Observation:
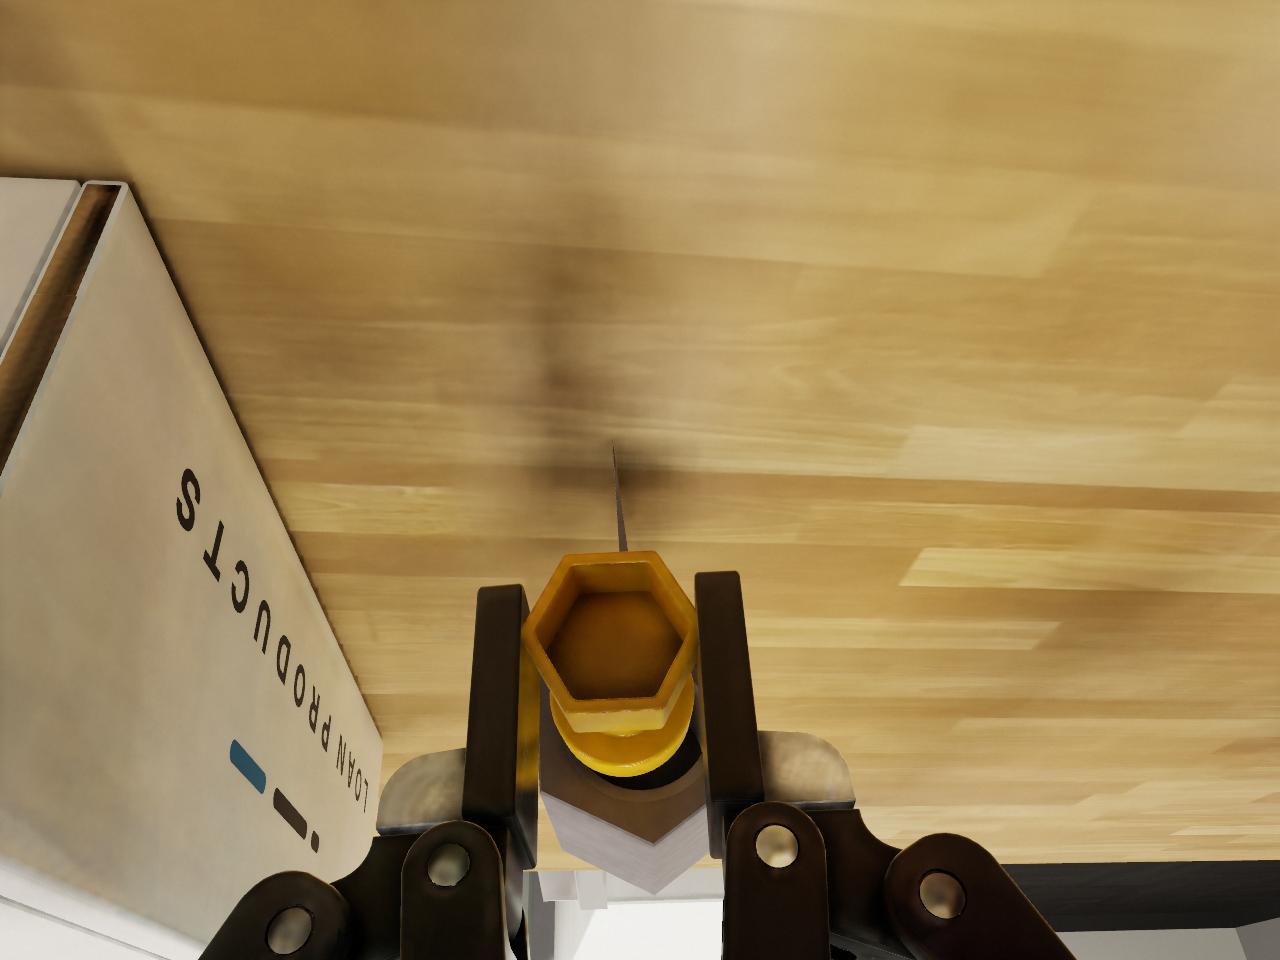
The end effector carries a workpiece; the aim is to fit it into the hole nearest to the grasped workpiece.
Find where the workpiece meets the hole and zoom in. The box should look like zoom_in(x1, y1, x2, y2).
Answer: zoom_in(400, 480, 830, 910)
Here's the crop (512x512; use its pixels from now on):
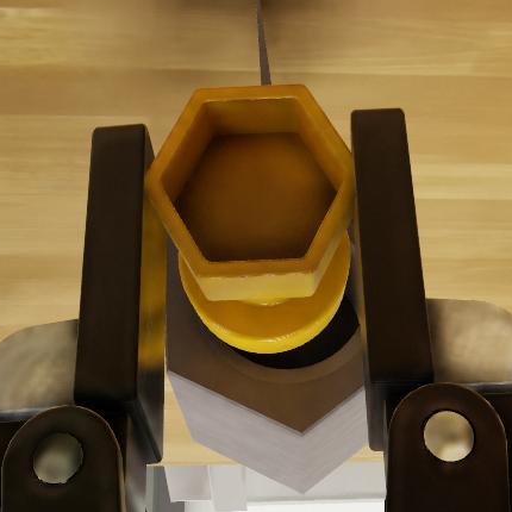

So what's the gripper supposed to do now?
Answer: Swing the workpiece's tail end 10 deg further from the camera, pivoting on its leading end. Move the workpiece 3.4 mm to the right and 1.5 mm nearer to the camera. Then guide it straight in.

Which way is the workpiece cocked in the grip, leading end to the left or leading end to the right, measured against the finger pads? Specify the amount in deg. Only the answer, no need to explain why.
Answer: Left, 2 deg

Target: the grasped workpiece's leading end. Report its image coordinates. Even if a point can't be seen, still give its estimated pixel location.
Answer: [266, 270]

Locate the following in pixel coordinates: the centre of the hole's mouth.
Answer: [286, 286]

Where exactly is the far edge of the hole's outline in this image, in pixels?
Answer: [281, 210]

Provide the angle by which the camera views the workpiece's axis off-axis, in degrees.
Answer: 10 deg

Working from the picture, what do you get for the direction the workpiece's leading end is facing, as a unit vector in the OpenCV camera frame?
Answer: [0.01, 0.41, 0.91]

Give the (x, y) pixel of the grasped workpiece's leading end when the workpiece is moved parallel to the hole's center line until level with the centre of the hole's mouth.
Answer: [267, 280]

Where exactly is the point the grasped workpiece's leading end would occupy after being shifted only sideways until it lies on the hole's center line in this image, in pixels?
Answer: [286, 277]

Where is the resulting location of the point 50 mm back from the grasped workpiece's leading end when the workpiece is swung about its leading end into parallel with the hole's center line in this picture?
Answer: [255, 147]
